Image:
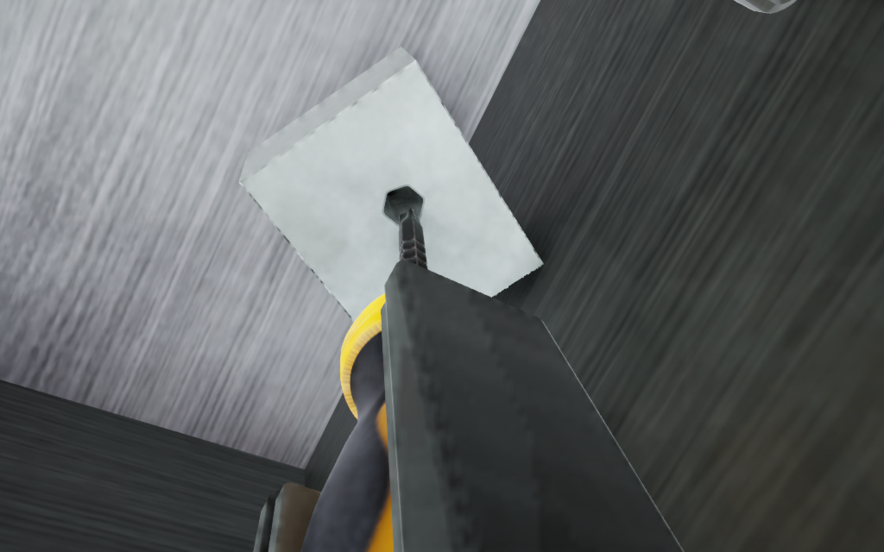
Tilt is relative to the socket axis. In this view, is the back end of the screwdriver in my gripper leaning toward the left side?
Yes
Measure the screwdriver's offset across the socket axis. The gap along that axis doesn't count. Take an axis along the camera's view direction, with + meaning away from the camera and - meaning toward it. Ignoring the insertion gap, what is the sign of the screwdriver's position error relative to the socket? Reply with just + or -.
-
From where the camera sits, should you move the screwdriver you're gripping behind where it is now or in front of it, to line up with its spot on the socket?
Behind
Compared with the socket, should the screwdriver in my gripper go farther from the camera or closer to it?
It should go farther from the camera.
